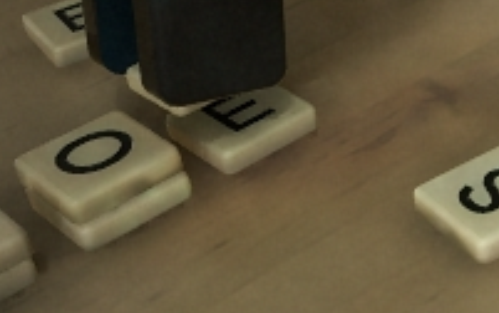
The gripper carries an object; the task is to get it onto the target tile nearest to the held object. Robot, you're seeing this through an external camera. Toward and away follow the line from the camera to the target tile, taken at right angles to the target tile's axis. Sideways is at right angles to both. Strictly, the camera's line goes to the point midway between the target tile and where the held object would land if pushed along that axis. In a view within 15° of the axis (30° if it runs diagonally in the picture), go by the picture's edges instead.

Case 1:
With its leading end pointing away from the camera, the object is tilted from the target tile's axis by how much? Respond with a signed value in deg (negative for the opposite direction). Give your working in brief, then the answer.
If it were straight, the object would be seen about 60° from end-on
It's seen about 66° from end-on
Its back end leans 66 - 60 = 6° further from the camera, so its leading end points nearer to the camera
=> -6
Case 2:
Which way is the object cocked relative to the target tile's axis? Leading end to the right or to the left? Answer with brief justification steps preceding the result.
Leading end at (204, 77)
10 mm back along its center line: (184, 24)
If it were straight, that would be at (190, 25)
The difference has a component of 5.1 px to the left
At about 6.49 px/mm, that's 5.1 / 6.49 = 0.8 mm
Its back end leans asin(0.8 / 10) = 5° that way, so its leading end points to the right
=> right
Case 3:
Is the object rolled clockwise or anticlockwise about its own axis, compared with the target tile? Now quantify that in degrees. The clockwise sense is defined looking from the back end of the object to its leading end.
3° clockwise
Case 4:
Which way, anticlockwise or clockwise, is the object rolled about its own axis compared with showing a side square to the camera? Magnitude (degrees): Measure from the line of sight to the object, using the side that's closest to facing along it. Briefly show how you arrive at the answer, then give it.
Across its leading end, its midline runs from (153, 103) to (253, 53)
Square to the camera, that would run from (147, 96) to (260, 59)
So it's rolled about 20° anticlockwise
=> 20° anticlockwise
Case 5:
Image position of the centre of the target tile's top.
(239, 110)
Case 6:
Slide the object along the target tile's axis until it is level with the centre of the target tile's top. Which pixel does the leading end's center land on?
(215, 114)
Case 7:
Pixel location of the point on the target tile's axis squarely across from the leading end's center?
(229, 73)
